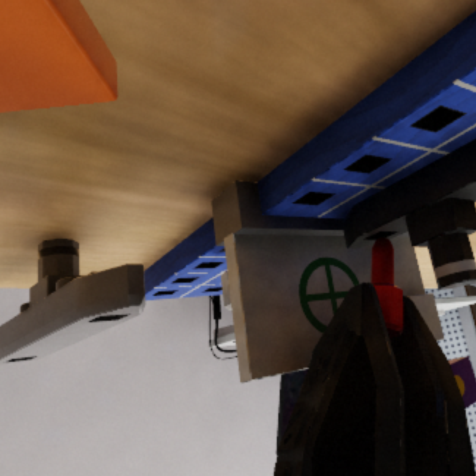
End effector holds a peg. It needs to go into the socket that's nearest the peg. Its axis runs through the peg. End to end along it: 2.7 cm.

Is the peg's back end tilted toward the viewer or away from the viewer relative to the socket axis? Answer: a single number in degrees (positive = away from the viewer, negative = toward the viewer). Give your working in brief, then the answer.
If it were straight, the peg would be seen about 77° from end-on
It's seen about 62° from end-on
Its back end leans 77 - 62 = 15° toward the viewer, so its leading end points away from the viewer
Answer: -15
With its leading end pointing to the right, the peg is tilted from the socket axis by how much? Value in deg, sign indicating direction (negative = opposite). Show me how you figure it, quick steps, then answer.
Leading end at (382, 240)
20 mm back along its center line: (382, 307)
If it were straight, that would be at (398, 309)
The difference has a component of 15.0 px to the left
At about 3.69 px/mm, that's 15.0 / 3.69 = 4.1 mm
Its back end leans asin(4.1 / 20) = 12° that way, so its leading end points to the right
Answer: 12
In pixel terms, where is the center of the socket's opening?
(380, 235)
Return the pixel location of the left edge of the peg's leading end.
(374, 240)
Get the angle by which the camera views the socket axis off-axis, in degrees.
77°
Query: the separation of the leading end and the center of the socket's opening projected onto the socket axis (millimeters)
1.6 mm
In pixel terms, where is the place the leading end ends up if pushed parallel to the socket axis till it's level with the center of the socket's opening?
(381, 235)
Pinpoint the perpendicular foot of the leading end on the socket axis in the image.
(381, 241)
